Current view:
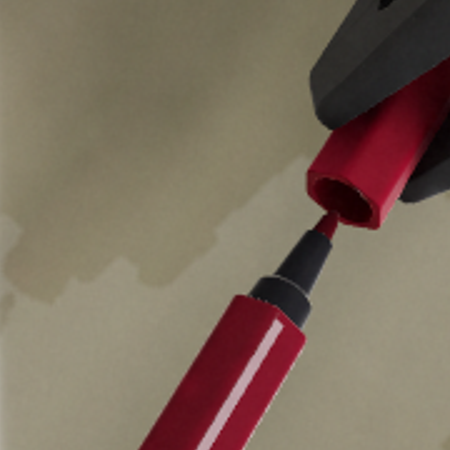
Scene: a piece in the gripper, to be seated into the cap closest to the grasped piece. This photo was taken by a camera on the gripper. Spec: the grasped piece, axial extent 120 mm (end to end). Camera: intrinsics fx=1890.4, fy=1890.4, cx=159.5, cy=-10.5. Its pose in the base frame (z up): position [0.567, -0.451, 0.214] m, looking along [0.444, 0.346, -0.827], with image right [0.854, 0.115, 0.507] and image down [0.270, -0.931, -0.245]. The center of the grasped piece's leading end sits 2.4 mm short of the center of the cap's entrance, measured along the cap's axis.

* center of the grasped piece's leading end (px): (336, 210)
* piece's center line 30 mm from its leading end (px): (216, 408)
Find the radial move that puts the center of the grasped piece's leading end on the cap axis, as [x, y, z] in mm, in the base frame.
[0.6, -0.3, -1.5]
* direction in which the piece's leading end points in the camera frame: [0.51, -0.69, 0.51]
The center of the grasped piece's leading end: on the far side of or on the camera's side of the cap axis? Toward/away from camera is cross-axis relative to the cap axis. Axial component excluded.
camera's side
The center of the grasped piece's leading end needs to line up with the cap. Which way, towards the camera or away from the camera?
away
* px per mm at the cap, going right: 8.2
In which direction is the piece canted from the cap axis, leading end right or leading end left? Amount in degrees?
left, 1°
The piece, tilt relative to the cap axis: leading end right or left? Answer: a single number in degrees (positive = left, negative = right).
1
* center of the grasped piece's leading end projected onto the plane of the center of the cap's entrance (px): (345, 195)
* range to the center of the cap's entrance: 23.7 cm
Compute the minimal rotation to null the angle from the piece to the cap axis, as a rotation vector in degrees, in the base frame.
[1, -1, 0]
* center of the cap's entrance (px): (342, 200)
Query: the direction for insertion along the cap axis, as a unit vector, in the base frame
[0.48, 0.88, 0.03]
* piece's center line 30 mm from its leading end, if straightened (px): (212, 408)
